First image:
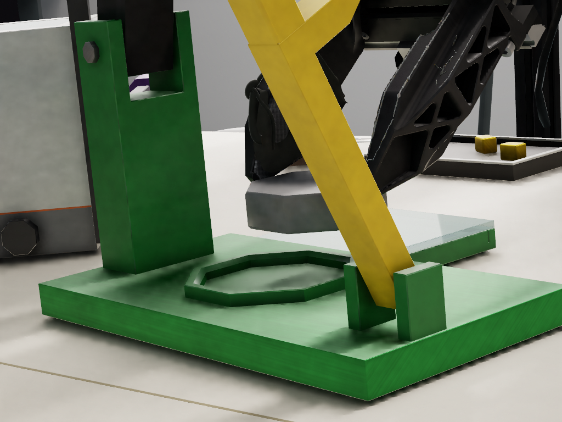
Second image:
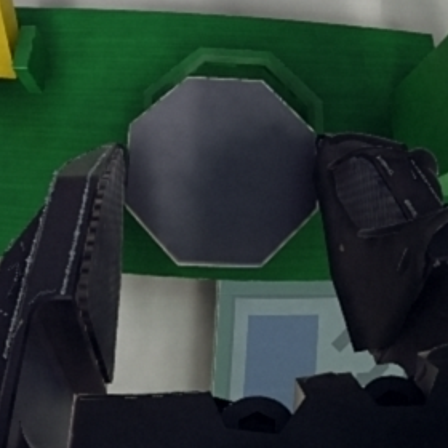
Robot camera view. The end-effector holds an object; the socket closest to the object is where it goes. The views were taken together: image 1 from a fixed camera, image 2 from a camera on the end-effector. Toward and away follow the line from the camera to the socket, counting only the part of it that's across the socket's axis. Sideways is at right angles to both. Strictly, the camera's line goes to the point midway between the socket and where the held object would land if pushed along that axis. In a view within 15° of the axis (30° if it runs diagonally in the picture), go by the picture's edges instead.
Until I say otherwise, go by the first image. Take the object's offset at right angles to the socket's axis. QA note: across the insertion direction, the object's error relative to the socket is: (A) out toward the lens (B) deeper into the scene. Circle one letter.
B
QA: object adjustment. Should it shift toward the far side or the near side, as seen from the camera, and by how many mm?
Near side, 7.2 mm
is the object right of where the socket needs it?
yes
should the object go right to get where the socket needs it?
no
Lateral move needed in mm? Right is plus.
-15.9 mm
